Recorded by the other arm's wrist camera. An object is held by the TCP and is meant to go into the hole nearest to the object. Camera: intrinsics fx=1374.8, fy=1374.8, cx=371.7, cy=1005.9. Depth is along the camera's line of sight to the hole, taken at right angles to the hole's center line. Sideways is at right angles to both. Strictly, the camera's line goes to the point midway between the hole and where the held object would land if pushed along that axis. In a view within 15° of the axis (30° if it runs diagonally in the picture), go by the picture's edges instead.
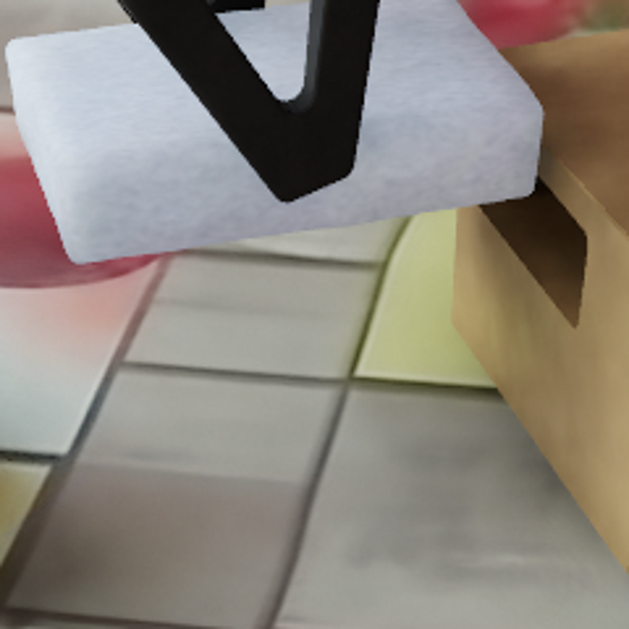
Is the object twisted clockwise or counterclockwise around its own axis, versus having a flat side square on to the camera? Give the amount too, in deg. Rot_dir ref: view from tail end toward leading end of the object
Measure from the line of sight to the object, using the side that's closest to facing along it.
25 degrees clockwise
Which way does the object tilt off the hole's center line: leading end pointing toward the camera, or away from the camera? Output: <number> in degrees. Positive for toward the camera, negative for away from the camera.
0
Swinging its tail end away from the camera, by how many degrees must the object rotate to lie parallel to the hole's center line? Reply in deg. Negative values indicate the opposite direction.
0
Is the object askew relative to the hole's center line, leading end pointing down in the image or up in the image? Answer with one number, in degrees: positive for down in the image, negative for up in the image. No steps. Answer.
1
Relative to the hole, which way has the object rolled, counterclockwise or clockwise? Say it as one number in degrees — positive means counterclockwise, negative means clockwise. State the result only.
-2
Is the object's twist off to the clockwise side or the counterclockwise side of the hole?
clockwise
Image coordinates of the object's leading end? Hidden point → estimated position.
(492, 88)
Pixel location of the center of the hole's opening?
(528, 217)
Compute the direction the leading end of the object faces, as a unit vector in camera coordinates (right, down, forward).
[0.94, -0.26, 0.20]
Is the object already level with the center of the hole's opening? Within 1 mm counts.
yes
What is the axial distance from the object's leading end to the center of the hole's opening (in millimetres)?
0.9
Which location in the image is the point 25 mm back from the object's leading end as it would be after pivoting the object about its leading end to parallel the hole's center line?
(371, 107)
